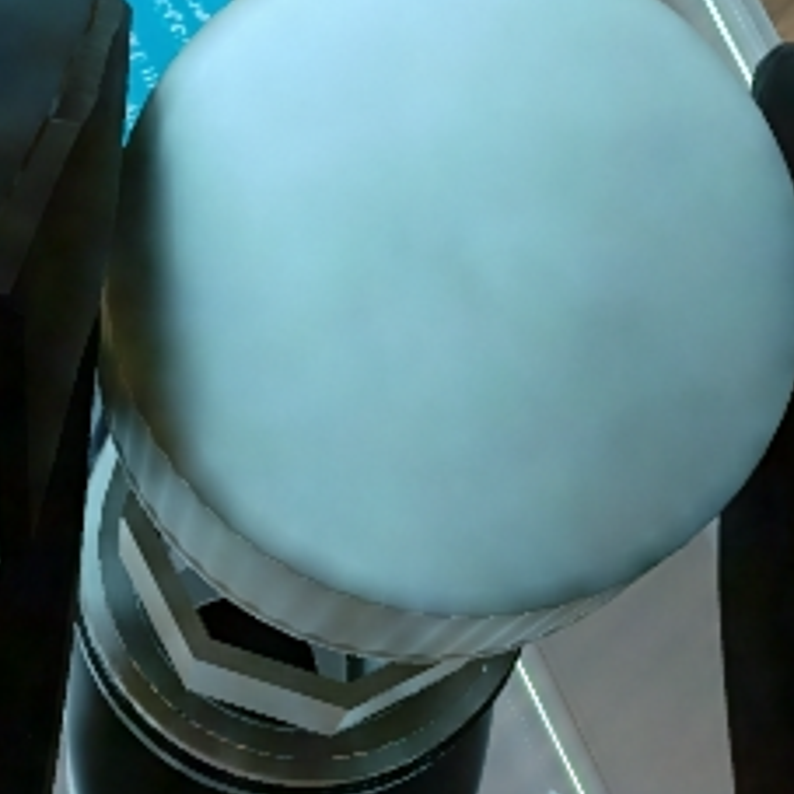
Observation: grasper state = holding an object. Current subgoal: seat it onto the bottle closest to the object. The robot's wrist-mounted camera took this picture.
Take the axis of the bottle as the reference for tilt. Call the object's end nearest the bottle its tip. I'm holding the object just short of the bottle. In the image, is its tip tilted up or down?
Up
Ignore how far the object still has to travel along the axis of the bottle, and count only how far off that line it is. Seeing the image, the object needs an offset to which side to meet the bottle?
The left
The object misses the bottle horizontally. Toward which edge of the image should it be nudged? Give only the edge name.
left
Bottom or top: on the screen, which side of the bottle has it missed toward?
top
